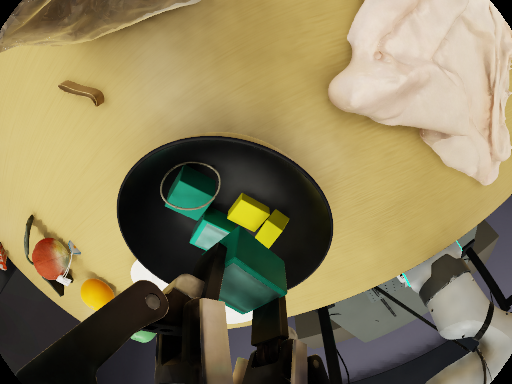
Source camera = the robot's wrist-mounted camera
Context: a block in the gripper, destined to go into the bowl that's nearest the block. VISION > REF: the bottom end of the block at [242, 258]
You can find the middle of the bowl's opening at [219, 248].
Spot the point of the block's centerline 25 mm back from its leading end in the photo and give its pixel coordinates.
[239, 289]
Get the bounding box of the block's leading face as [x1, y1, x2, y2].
[201, 224, 284, 284]
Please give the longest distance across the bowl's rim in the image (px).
213 px
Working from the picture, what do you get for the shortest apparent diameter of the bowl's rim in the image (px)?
157 px
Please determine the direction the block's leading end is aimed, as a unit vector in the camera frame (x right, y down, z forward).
[0.03, -0.45, 0.89]
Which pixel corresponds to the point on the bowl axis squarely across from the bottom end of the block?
[216, 268]
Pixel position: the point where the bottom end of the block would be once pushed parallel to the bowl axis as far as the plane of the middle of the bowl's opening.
[244, 238]
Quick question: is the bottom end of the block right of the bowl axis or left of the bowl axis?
right
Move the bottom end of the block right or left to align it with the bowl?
left
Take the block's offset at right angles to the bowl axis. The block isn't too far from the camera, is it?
No, it isn't.
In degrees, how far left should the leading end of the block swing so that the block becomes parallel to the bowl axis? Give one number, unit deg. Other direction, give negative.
2
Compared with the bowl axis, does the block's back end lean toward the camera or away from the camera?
toward
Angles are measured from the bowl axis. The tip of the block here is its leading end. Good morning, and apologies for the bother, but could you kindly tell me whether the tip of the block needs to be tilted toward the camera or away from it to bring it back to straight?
Toward
